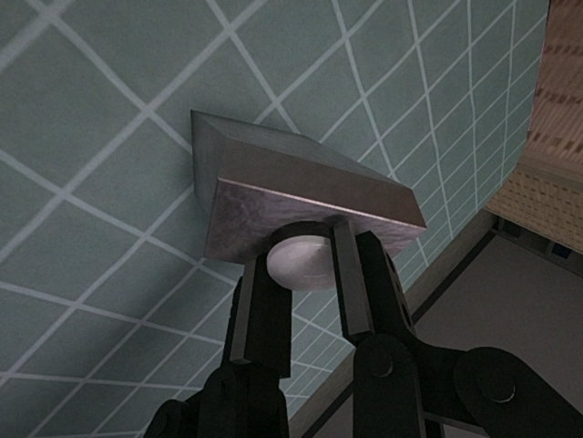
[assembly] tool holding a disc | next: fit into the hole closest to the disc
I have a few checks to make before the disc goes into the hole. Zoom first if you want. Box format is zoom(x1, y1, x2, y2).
zoom(230, 170, 380, 320)
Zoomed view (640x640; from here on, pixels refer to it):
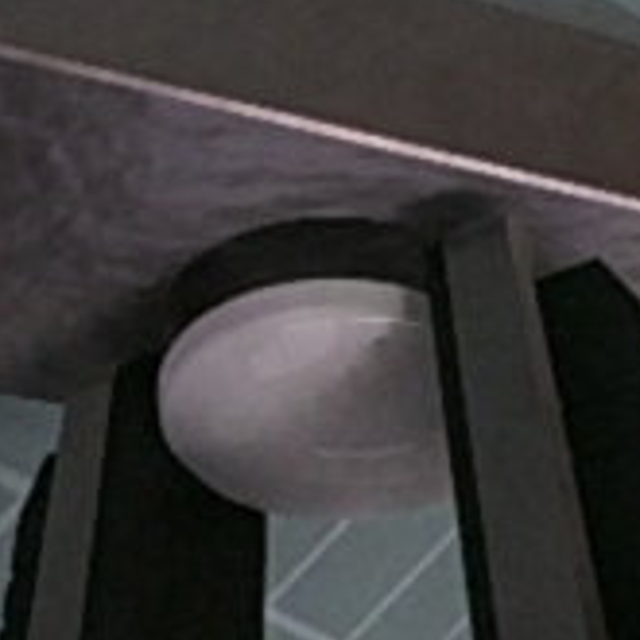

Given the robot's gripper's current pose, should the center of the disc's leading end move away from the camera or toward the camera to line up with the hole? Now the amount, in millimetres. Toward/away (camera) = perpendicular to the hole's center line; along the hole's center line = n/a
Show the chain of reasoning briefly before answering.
Leading end at (334,349), hole at (328,323)
Gap along the axis ≈ 4.5 mm
Pushed straight in, it lands at (333,306)
Its miss has a component of 17.0 px toward the camera
Scale that way ≈ 6.44 px/mm
Offset = 17.0 / 6.44 = 2.6 mm
=> away, 2.6 mm

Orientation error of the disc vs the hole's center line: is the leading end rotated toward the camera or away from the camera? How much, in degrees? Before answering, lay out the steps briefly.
If it were straight, the disc would be seen about 56° from end-on
It's seen about 51° from end-on
Its rear end leans 56 - 51 = 5° toward the camera, so its leading end points away from the camera
=> away, 5°

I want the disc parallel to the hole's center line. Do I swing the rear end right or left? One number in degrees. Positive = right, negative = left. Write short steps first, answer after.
Leading end at (334,349)
10 mm back along its center line: (336,446)
If it were straight, that would be at (339,452)
The difference has a component of 3.0 px left
At about 12.39 px/mm, that's 3.0 / 12.39 = 0.2 mm
Its rear end leans asin(0.2 / 10) = 1° that way, so its leading end points right
=> +1

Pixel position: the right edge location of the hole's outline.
(496,317)

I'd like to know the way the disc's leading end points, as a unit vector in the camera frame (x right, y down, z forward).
[0.03, -0.70, 0.71]

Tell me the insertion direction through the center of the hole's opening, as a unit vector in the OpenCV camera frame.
[0.00, -0.76, 0.65]

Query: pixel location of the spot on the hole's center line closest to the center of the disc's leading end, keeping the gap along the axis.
(330,366)
